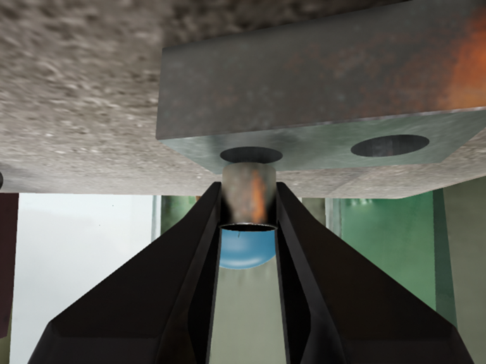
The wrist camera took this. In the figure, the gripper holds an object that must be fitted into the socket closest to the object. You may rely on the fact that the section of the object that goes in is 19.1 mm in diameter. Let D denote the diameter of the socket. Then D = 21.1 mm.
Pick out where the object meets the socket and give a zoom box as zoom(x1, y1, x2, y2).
zoom(180, 130, 310, 260)
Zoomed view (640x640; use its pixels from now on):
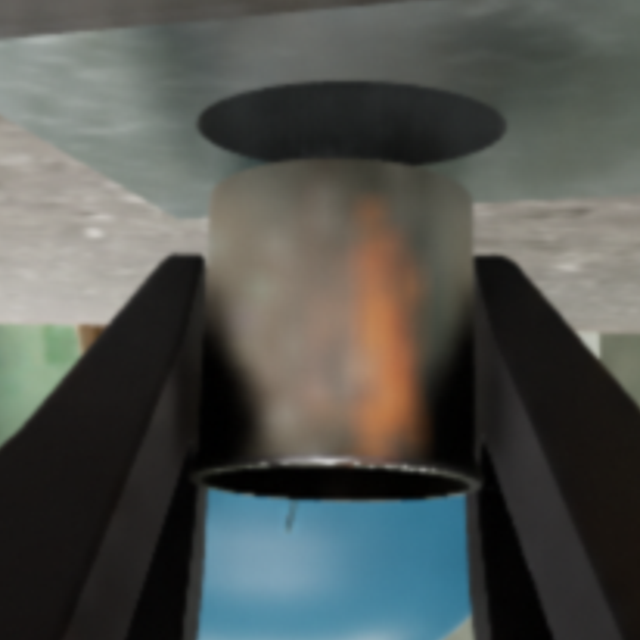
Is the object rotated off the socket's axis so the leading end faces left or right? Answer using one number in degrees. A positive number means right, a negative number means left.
0
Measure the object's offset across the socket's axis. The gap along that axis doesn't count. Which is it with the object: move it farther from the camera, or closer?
Move it closer to the camera, 7.1 mm.
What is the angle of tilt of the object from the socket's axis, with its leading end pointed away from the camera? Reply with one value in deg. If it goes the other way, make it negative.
4
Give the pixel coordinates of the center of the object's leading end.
(341, 201)
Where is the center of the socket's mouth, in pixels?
(351, 129)
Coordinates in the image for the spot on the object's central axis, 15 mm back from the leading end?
(337, 406)
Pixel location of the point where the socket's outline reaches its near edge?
(352, 80)
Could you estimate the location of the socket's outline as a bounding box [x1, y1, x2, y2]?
[197, 81, 506, 169]
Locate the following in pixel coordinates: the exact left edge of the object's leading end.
(210, 199)
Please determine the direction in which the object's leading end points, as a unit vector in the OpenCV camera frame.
[0.03, -0.96, 0.27]
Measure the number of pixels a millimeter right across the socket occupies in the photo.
14.6
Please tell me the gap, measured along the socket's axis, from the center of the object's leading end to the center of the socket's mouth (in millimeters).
3.3
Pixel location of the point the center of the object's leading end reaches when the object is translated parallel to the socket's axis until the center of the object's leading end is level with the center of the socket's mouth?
(341, 157)
